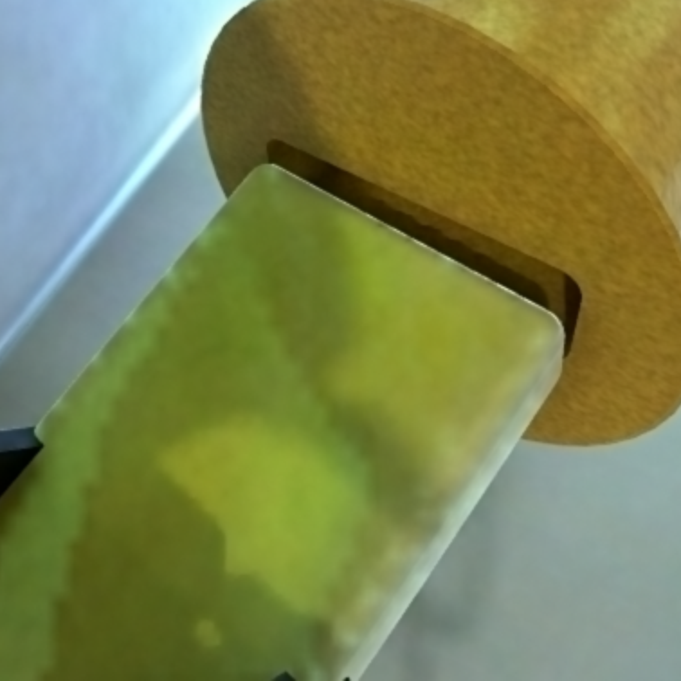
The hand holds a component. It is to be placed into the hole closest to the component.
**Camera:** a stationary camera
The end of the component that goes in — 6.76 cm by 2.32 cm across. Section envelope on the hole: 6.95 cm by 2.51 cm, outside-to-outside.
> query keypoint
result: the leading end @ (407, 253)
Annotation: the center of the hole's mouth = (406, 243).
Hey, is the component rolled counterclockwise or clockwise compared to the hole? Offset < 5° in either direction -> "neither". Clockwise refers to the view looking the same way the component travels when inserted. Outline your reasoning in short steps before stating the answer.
Across its leading end, its midline runs from (277, 182) to (566, 340)
Matched to the hole, that would run from (279, 185) to (567, 337)
So it's rolled about 2° clockwise
Answer: neither
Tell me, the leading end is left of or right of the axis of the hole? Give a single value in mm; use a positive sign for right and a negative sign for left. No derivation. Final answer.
+1.4
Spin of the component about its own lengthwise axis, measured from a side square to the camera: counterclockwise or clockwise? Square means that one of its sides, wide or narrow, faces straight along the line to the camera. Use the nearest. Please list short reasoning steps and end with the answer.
Across its leading end, its midline runs from (277, 182) to (566, 340)
Square to the camera, that would run from (272, 153) to (552, 359)
So it's rolled about 22° counterclockwise
Answer: counterclockwise
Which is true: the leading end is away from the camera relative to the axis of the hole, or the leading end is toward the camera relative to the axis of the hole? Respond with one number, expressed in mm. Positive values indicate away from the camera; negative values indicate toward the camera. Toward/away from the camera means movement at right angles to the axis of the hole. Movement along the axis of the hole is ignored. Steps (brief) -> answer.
Leading end at (407, 253), hole at (406, 243)
Gap along the axis ≈ 3.4 mm
Pushed straight in, it lands at (417, 242)
Its miss has a component of 8.2 px toward the camera
Scale that way ≈ 2.86 px/mm
Offset = 8.2 / 2.86 = 2.9 mm
Answer: -2.9
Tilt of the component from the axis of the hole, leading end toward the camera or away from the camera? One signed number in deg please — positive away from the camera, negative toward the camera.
-13
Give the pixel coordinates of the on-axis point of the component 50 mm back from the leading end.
(245, 468)
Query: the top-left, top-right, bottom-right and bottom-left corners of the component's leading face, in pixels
(265, 153), (569, 315), (564, 363), (288, 208)
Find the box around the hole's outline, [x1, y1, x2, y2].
[263, 132, 585, 367]
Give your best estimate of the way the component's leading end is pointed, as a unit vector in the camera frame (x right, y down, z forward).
[0.62, -0.74, 0.27]
